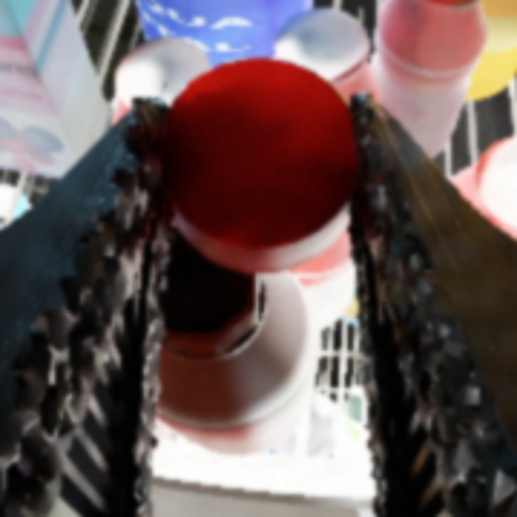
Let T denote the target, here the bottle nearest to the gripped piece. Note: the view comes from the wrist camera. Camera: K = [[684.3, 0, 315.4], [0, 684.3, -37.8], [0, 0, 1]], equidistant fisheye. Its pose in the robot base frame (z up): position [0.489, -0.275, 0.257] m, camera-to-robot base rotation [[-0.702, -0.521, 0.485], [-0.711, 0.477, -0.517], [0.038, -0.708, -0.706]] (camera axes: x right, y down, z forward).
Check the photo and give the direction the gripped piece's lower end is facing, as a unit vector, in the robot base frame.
[0.14, -0.12, -0.98]

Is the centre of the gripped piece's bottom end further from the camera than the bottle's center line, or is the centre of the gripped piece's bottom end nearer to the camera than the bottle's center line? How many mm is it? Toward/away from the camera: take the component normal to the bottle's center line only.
further, 5.7 mm

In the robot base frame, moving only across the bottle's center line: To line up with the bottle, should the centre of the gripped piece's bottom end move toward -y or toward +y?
+y

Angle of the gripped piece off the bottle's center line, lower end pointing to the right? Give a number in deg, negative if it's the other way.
2

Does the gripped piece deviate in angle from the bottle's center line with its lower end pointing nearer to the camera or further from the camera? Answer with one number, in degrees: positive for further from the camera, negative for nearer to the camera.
10

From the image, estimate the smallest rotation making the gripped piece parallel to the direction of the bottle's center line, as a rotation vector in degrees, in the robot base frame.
[7, 8, 0]
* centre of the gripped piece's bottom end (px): [261, 179]
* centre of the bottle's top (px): [193, 280]
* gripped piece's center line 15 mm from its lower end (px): [258, 148]
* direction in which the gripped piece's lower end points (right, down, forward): [-0.05, 0.57, 0.82]
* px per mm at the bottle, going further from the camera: 4.9
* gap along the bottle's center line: 26.1 mm
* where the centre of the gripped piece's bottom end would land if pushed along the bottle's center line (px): [265, 239]
